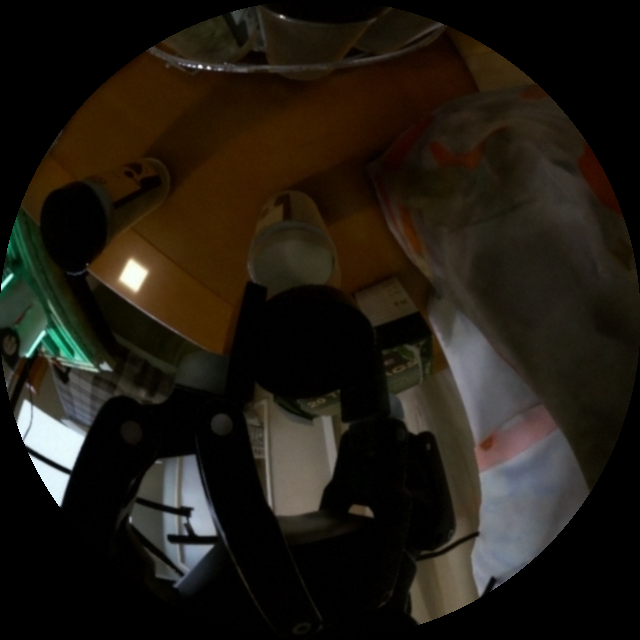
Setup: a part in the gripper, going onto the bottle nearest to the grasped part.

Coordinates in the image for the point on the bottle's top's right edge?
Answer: (338, 262)
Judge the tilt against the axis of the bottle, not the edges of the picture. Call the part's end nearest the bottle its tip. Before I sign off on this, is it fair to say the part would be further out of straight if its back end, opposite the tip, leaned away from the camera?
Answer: No
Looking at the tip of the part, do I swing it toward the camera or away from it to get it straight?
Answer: Toward
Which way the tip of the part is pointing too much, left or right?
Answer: It points too much to the left.
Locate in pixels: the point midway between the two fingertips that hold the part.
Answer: (309, 317)
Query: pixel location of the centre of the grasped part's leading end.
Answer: (307, 338)
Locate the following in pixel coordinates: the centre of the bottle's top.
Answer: (293, 266)
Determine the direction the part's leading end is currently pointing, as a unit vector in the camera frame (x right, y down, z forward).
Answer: [-0.25, -0.56, 0.79]
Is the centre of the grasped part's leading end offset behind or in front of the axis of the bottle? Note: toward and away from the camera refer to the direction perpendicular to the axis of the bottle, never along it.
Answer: behind
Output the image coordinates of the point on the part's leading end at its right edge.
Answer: (363, 326)
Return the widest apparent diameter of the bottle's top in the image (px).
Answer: 91 px
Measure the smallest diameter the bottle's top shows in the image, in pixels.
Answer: 77 px
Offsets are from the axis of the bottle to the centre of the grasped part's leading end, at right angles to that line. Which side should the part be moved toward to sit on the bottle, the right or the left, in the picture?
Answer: left
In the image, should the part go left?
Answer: Yes
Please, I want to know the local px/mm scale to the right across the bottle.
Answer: 2.2
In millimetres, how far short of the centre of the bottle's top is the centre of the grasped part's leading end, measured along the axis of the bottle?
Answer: 35 mm
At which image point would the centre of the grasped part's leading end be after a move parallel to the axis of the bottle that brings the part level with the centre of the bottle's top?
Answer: (300, 284)
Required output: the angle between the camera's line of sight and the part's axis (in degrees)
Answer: 41°
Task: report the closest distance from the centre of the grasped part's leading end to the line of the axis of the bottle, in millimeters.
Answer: 11 mm
